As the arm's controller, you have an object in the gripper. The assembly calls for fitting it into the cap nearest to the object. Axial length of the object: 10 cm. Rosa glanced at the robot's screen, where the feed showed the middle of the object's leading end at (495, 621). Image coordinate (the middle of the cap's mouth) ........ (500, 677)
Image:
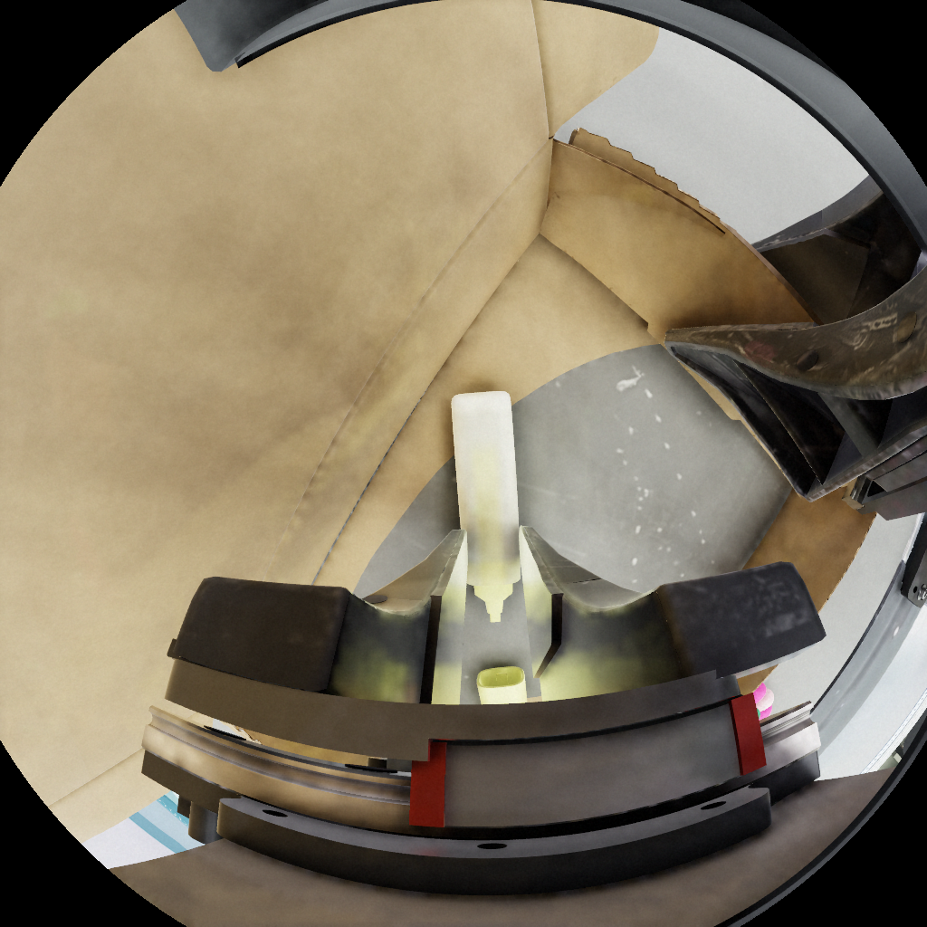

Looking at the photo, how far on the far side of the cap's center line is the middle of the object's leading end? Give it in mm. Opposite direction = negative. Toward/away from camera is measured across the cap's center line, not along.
-0.1
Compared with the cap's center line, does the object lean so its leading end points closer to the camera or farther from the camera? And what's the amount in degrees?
farther, 1°
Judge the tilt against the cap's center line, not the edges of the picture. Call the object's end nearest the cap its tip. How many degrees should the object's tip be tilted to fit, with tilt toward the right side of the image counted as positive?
4°
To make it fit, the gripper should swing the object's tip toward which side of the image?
Right
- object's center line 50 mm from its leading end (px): (489, 517)
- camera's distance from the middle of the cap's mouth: 19.4 cm
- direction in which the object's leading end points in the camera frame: [0.08, 0.98, 0.16]
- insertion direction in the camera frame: [0.16, 0.98, 0.15]
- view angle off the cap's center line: 48°
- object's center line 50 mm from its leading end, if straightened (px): (479, 518)
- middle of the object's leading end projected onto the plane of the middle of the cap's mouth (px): (503, 676)
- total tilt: 5°
